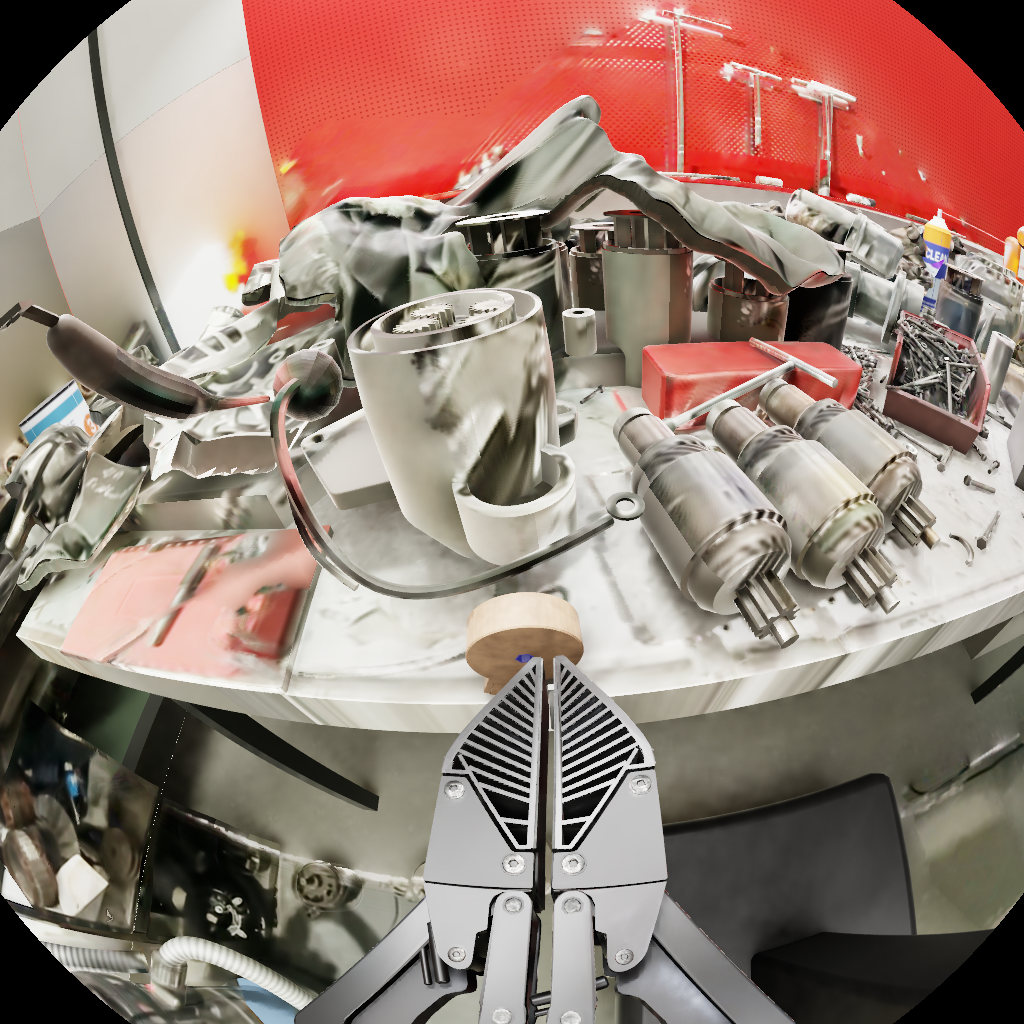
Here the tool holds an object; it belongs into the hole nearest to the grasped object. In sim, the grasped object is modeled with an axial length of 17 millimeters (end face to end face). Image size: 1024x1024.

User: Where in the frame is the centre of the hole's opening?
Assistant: (524, 658)

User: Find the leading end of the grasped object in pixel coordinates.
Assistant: (551, 687)

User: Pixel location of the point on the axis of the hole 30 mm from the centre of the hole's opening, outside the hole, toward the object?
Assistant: (529, 735)

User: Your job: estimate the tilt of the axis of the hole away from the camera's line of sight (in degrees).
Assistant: 61 degrees

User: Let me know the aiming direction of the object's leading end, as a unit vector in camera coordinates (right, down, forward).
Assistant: [-0.01, -0.52, 0.85]

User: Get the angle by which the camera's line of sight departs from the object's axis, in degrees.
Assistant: 55 degrees

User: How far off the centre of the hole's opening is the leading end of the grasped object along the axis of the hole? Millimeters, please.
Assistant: 11.7 mm

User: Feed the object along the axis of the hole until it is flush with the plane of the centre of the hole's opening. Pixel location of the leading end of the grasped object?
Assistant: (549, 659)

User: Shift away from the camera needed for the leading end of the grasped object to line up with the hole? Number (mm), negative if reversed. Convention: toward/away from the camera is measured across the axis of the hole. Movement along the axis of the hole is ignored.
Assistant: -2.6

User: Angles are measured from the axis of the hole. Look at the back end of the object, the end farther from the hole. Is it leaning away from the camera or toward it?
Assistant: Toward it

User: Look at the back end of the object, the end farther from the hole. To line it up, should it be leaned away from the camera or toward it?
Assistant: Away
